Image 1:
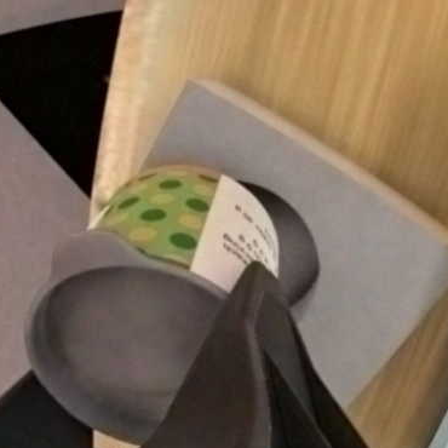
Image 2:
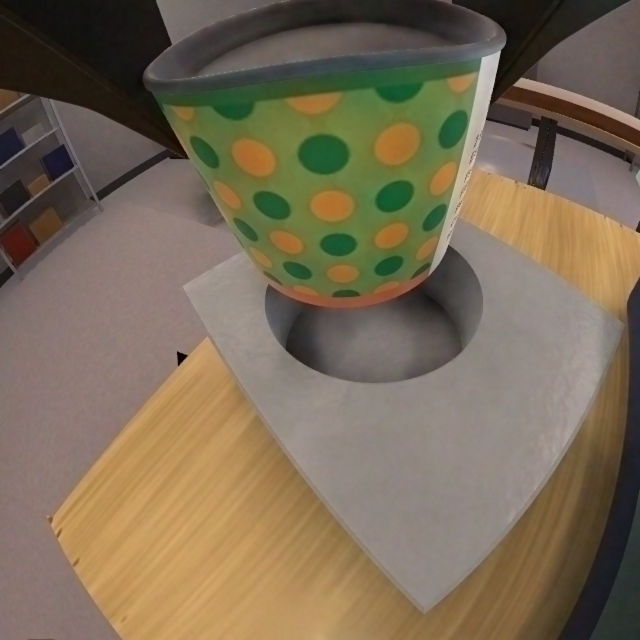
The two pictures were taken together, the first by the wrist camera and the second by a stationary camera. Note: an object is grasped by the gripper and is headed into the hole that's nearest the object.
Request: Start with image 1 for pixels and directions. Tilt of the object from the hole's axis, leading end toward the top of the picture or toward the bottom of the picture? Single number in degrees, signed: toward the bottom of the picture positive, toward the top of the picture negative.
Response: -14
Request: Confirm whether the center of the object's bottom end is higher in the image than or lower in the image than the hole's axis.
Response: Higher
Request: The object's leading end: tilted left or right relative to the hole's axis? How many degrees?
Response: Left, 5°
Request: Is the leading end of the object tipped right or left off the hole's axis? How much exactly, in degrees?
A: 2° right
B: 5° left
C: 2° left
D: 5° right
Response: B
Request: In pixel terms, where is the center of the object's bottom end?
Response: (186, 250)
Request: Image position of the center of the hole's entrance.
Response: (229, 268)
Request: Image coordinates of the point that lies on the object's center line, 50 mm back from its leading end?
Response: (149, 353)
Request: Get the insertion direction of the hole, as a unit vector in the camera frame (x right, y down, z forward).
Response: [0.19, -0.42, 0.89]
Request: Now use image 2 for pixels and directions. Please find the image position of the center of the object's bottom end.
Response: (345, 215)
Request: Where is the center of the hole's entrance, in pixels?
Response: (373, 284)
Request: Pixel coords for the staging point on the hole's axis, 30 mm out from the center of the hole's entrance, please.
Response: (371, 188)
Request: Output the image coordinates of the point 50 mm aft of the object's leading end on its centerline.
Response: (322, 43)
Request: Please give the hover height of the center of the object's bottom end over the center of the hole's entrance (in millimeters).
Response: 15.1 mm
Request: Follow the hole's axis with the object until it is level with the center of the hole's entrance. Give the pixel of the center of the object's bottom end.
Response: (349, 255)
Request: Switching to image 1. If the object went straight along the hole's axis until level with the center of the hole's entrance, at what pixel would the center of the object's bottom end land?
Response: (198, 238)
